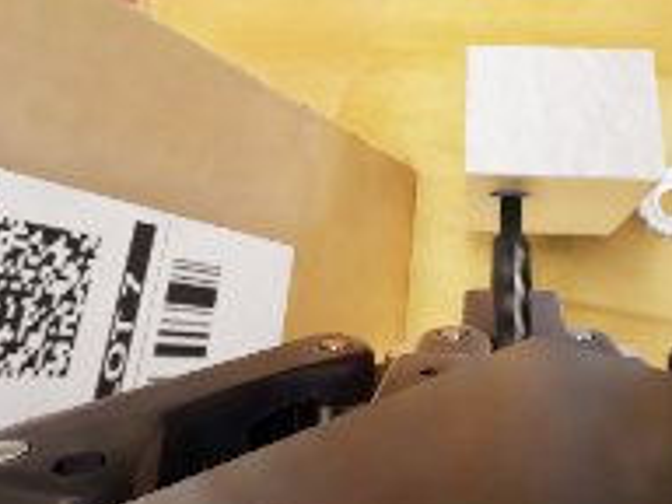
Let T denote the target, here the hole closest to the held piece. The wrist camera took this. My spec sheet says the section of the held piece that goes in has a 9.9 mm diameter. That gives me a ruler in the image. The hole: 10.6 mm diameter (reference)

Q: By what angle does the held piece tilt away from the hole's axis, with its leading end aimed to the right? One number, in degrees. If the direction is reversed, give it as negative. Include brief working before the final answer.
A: Leading end at (510, 202)
30 mm back along its center line: (511, 311)
If it were straight, that would be at (511, 331)
The difference has a component of 0.1 px to the left
At about 4.27 px/mm, that's 0.1 / 4.27 = 0.0 mm
Its back end leans asin(0.0 / 30) = 0° that way
Final answer: 0
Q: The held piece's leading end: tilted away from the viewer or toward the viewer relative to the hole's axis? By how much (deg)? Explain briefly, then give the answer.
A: If it were straight, the held piece would be seen about 79° from end-on
It's seen about 52° from end-on
Its back end leans 79 - 52 = 27° toward the viewer, so its leading end points away from the viewer
Final answer: away, 27°
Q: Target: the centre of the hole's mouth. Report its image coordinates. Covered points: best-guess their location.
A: (510, 194)
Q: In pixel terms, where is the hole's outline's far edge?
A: (510, 198)
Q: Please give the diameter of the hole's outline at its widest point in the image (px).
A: 41 px
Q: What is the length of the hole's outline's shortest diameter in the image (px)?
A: 9 px
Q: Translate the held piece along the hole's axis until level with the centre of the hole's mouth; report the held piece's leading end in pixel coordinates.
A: (510, 194)
